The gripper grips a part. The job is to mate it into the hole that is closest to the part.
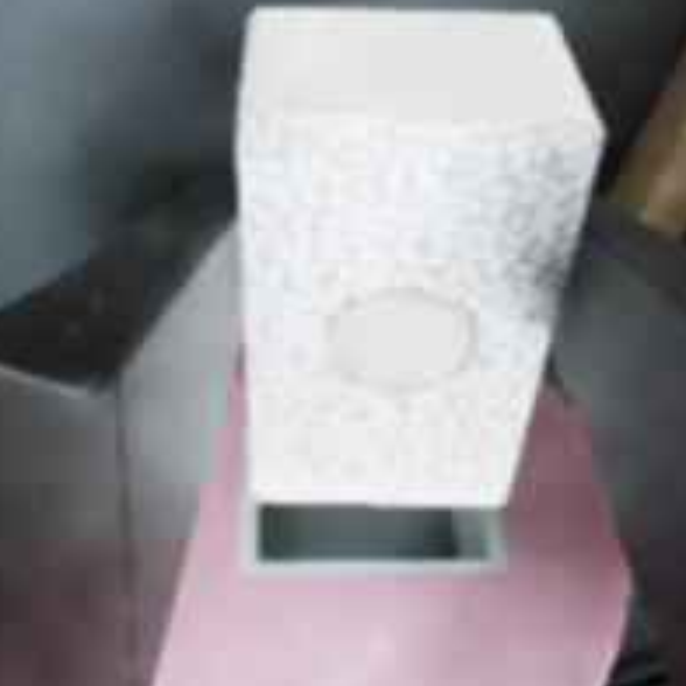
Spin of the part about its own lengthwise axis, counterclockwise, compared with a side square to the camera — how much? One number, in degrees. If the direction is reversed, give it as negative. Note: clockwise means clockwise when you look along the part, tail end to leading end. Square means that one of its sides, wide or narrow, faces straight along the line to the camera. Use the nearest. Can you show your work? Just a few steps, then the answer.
Across its leading end, its midline runs from [255, 436] to [492, 442]
Square to the camera, that would run from [257, 422] to [494, 457]
So it's rolled about 8° counterclockwise
Answer: 8

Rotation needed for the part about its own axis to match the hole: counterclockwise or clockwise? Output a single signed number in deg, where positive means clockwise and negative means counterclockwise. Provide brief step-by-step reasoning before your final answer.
Across its leading end, its midline runs from [255, 436] to [492, 442]
Matched to the hole, that would run from [255, 440] to [491, 438]
So it's rolled about 2° clockwise
Answer: -2

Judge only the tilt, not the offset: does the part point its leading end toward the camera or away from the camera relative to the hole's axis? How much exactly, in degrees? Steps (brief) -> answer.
Leading end at [374, 439]
50 mm back along its center line: [399, 196]
If it were straight, that would be at [401, 197]
The difference has a component of 0.3 px away from the camera
At about 5.69 px/mm, that's 0.3 / 5.69 = 0.1 mm
Its tail end leans asin(0.1 / 50) = 0° that way
Answer: 0 deg

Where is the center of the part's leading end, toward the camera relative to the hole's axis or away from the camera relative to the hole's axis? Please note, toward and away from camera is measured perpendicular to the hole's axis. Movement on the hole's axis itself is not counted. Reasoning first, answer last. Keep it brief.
Leading end at [374, 439], hole at [367, 494]
Gap along the axis ≈ 19.6 mm
Pushed straight in, it lands at [366, 508]
Its miss has a component of 13.3 px toward the camera
Scale that way ≈ 5.75 px/mm
Offset = 13.3 / 5.75 = 2.3 mm
Answer: toward

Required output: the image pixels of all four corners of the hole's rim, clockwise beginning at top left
[258, 436], [466, 435], [489, 559], [254, 562]

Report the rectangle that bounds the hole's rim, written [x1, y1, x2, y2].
[254, 435, 489, 562]

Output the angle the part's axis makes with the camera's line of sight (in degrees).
33
